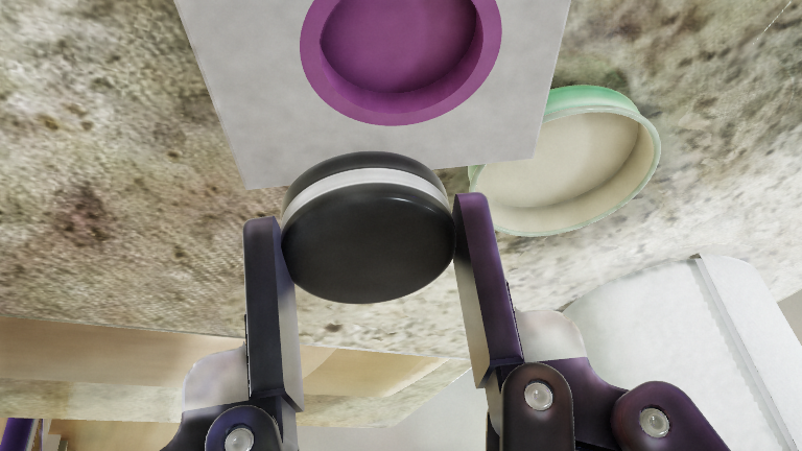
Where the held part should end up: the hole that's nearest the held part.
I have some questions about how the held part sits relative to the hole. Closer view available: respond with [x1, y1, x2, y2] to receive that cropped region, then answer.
[210, 0, 590, 380]
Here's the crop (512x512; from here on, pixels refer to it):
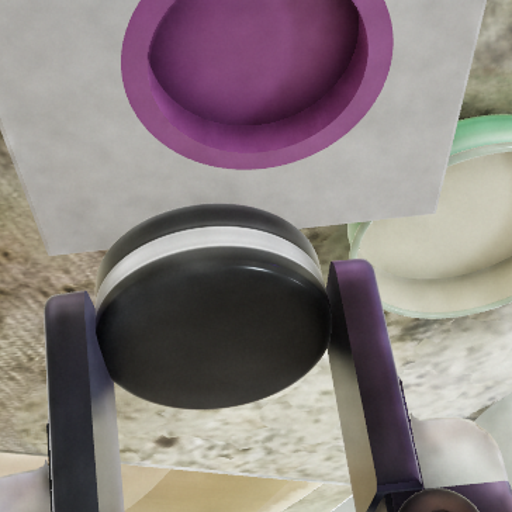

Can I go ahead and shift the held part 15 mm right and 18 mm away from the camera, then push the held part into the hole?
Not yet. That move goes the wrong way. Tilt the held part's tail end 4° away from the camera, pivoting on its leading end. Move the held part 15 mm right and 18 mm toward the camera. Then guide it straight in.

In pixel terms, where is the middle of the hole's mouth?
[258, 68]

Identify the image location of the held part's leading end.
[209, 284]

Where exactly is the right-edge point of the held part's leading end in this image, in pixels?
[319, 267]

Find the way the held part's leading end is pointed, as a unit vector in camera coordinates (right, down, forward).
[-0.13, -0.76, 0.64]

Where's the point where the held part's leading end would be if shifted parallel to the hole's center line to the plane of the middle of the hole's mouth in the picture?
[194, 152]
